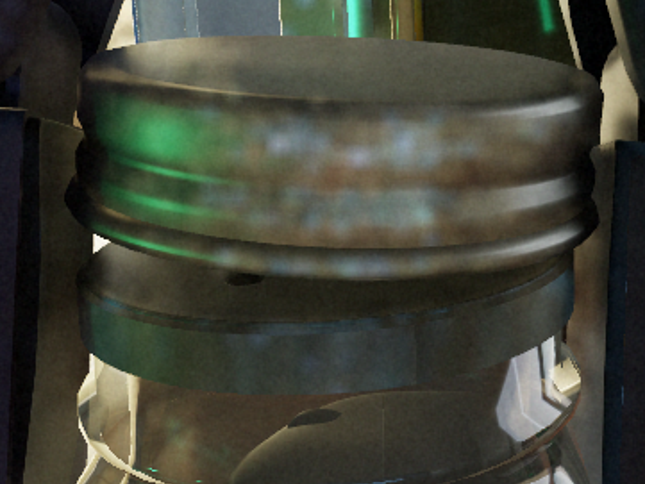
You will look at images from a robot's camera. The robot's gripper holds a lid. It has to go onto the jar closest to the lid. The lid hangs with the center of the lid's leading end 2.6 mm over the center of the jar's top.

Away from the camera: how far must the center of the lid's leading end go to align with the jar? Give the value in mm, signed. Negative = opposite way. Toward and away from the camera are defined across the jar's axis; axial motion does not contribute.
-4.5
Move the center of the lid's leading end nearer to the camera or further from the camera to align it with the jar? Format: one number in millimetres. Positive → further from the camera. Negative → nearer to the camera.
-4.5
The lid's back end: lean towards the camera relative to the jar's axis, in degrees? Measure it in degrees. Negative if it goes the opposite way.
1
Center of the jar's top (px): (327, 243)
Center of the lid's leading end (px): (333, 201)
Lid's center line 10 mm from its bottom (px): (335, 87)
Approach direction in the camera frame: [0.05, 0.98, 0.20]
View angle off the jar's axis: 76 degrees
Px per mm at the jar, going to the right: 12.0
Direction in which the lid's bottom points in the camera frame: [-0.04, 0.97, 0.22]
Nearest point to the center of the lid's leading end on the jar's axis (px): (325, 213)
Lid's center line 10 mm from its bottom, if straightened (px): (325, 87)
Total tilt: 5 degrees
